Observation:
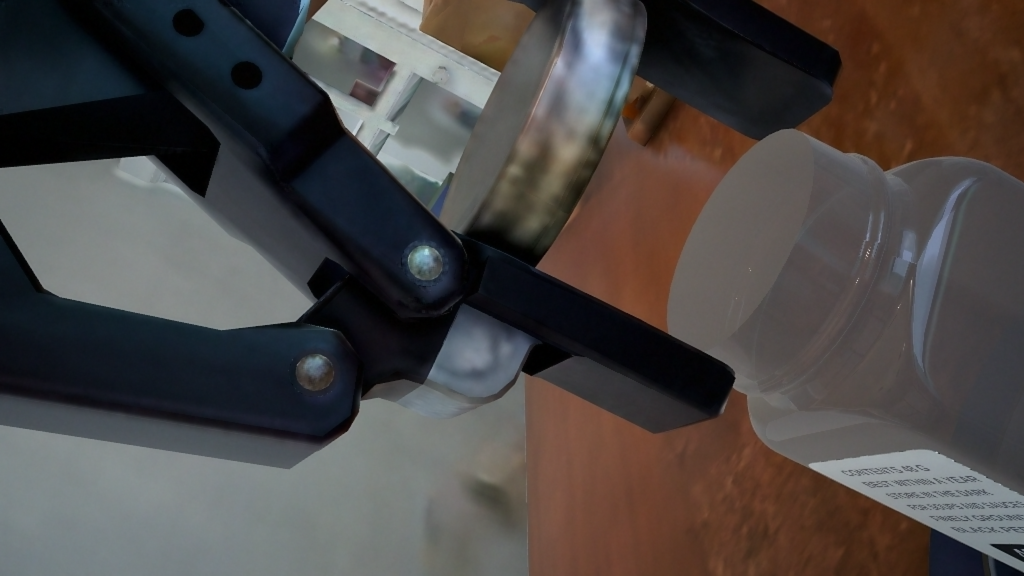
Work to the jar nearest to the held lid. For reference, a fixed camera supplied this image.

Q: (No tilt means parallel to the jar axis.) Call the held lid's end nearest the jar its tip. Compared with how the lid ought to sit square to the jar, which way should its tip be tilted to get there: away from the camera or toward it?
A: Away from the camera
